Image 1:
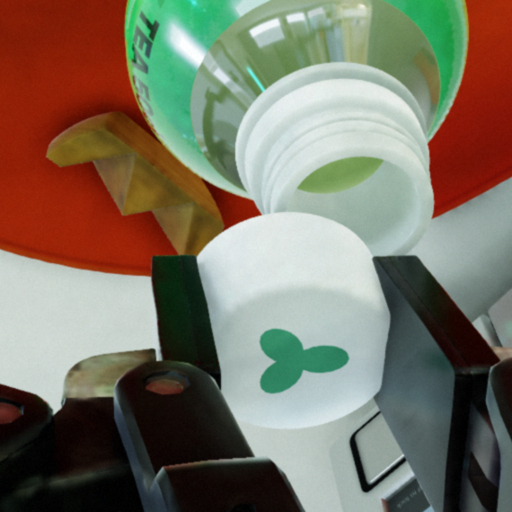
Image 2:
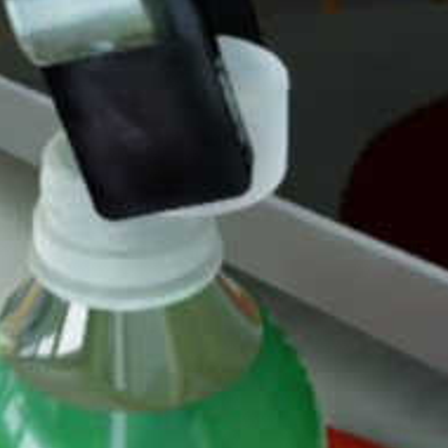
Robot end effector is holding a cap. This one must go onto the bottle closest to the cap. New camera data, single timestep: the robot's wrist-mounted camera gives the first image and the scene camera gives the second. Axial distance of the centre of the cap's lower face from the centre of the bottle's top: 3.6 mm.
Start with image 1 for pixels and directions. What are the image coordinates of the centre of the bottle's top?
(353, 214)
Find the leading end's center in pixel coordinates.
(280, 285)
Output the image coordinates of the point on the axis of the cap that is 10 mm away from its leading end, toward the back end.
(290, 330)
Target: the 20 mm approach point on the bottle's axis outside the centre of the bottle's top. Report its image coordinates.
(383, 298)
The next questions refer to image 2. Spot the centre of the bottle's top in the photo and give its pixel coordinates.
(120, 149)
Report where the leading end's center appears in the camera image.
(181, 166)
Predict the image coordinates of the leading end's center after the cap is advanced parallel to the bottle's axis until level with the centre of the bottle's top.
(182, 187)
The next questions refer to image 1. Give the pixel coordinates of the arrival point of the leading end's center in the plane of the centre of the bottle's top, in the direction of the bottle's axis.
(276, 271)
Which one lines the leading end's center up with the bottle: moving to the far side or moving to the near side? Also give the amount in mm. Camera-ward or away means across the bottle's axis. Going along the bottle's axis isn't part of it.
7 mm to the near side
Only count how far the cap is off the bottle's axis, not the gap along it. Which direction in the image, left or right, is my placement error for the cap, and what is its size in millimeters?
Left, 14 mm
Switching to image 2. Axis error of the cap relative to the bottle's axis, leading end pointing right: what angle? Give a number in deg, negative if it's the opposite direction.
-1
